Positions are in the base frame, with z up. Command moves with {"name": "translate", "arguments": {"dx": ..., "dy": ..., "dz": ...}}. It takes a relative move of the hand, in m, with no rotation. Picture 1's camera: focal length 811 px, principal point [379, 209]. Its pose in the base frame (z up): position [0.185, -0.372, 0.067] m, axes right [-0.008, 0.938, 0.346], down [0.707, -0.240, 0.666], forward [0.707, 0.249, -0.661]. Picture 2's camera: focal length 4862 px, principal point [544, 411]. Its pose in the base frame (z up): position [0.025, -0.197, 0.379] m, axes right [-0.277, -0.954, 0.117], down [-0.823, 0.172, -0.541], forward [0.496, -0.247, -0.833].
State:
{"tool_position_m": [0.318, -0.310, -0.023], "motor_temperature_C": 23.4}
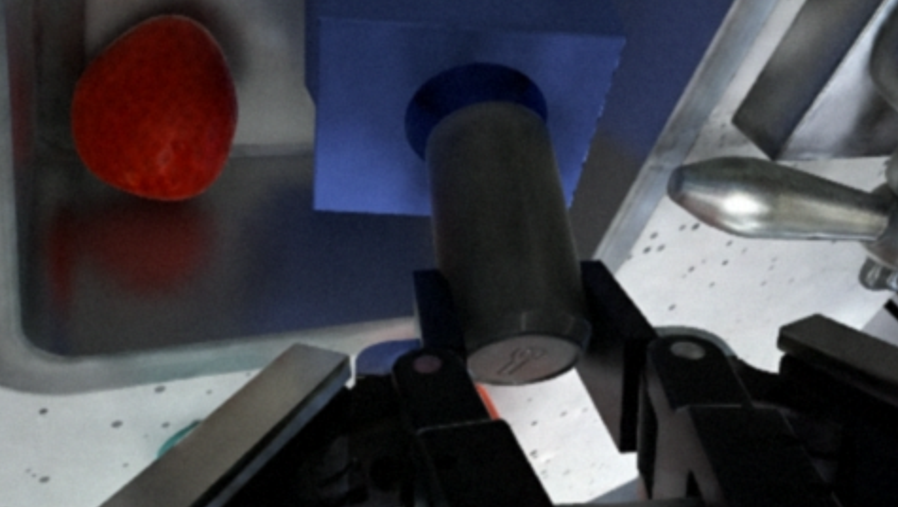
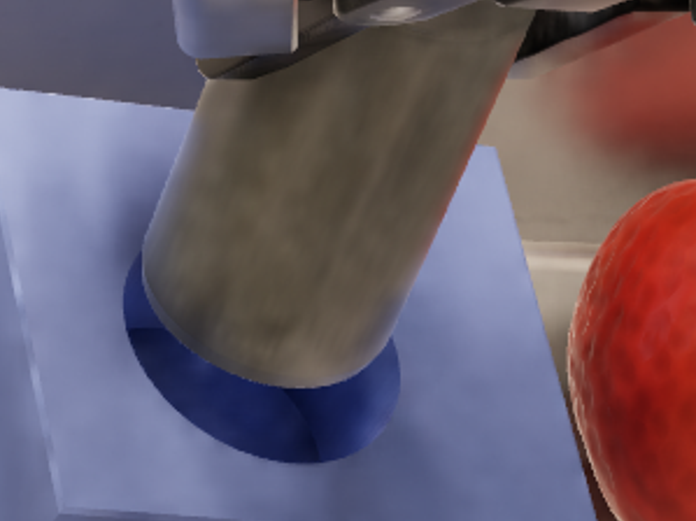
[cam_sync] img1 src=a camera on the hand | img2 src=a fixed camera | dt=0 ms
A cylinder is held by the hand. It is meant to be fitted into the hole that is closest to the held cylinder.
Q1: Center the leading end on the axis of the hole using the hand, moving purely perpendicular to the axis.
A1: {"name": "translate", "arguments": {"dx": -0.001, "dy": -0.002, "dz": -0.001}}
